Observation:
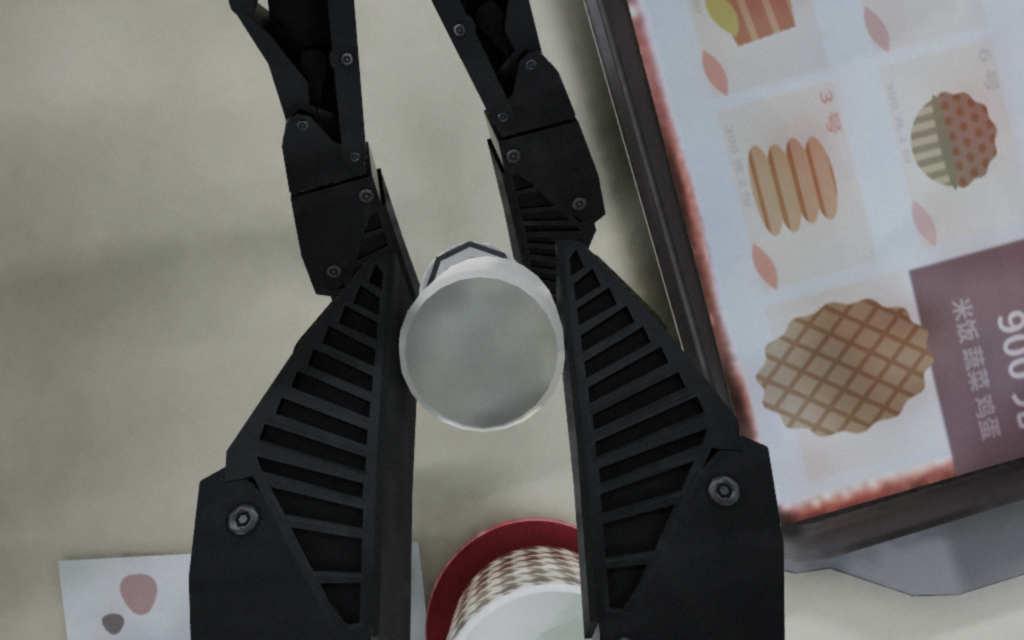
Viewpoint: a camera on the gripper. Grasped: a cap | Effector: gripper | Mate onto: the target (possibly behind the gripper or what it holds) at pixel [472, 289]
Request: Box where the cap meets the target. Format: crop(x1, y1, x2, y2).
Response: crop(370, 160, 670, 460)
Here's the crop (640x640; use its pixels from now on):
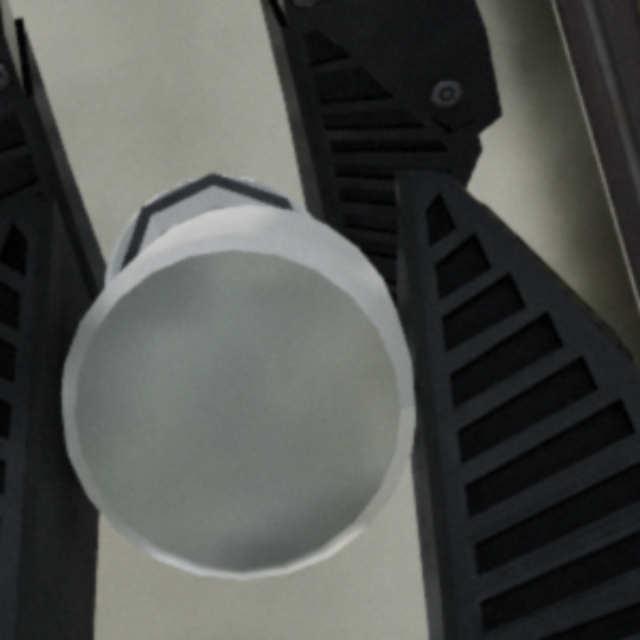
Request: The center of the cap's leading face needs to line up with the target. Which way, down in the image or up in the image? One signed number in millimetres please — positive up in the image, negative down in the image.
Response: 10.1
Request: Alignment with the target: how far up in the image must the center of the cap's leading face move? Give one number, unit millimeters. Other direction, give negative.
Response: 10.1
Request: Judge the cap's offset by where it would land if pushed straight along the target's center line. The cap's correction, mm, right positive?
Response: -3.7 mm
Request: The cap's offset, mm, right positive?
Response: 3.7 mm
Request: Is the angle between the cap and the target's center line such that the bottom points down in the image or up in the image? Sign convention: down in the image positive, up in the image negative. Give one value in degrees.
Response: -11
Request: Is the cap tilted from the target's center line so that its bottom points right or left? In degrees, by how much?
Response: 3° right
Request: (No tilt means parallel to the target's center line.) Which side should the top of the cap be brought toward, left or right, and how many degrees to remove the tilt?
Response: Right, 3°
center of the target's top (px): (219, 275)
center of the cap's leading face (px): (252, 356)
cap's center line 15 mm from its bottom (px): (244, 386)
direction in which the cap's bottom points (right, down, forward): [0.02, -0.17, 0.99]
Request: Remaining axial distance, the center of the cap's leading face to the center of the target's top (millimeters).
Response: Unclear from nearly end-on: about 27 to 46 mm. A side view would settle it.
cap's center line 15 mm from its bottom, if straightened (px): (254, 355)
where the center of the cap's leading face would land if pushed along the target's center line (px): (250, 358)
